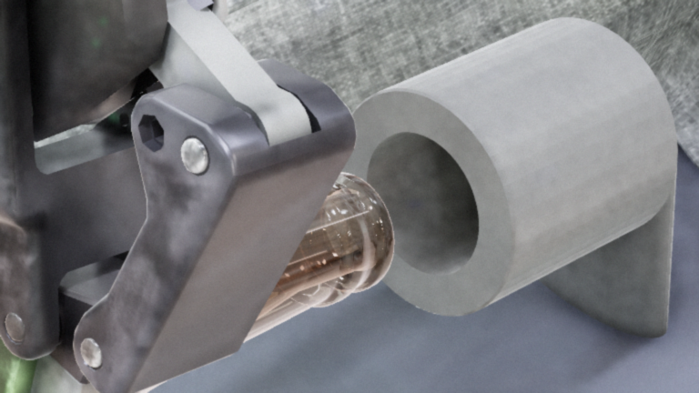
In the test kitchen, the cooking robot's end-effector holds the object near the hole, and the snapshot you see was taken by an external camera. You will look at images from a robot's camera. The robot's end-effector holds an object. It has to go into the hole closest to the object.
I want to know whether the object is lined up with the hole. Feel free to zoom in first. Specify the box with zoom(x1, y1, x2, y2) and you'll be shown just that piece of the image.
zoom(290, 60, 610, 380)
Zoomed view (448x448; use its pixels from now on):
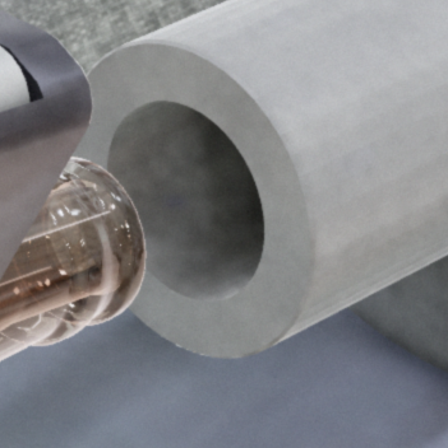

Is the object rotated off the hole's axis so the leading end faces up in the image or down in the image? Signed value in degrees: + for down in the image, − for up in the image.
4.7

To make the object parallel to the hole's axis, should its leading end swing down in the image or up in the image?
up

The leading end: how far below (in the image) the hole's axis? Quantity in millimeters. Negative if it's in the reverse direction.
-1.3

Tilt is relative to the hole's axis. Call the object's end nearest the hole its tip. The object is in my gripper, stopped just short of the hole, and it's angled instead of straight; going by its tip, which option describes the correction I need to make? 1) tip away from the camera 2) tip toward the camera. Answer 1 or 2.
2

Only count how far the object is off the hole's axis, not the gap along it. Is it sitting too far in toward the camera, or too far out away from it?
Too far out away from it

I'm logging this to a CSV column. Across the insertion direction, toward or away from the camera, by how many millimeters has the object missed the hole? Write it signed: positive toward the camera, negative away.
-3.0
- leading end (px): (89, 236)
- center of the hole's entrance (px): (184, 201)
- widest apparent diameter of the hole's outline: 210 px
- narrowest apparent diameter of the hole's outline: 142 px
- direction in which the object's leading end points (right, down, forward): [0.69, -0.22, 0.69]
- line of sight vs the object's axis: 46.3 degrees
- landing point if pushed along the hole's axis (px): (168, 199)
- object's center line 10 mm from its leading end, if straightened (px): (43, 258)
